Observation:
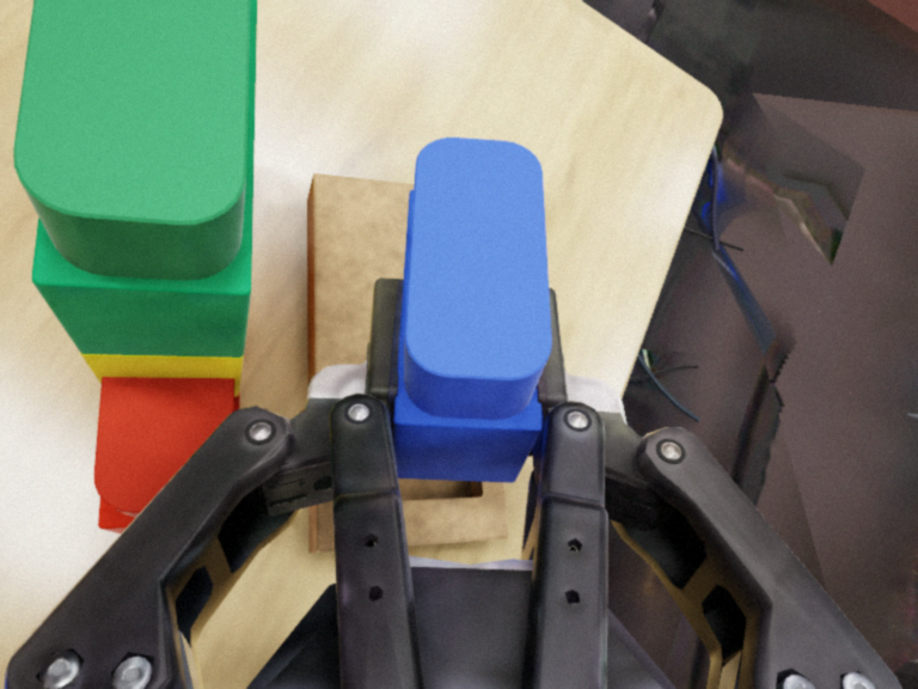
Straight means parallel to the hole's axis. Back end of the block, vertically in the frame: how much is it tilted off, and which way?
10°, up

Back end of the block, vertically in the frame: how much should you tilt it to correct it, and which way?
10°, down

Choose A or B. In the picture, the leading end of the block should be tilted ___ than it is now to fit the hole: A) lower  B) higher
B

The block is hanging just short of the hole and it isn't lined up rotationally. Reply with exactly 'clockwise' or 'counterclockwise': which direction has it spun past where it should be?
clockwise

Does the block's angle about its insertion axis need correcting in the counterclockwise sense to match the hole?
Yes.

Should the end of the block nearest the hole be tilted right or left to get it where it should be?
left

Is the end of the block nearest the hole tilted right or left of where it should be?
right

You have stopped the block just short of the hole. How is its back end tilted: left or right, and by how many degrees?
Left, 14°
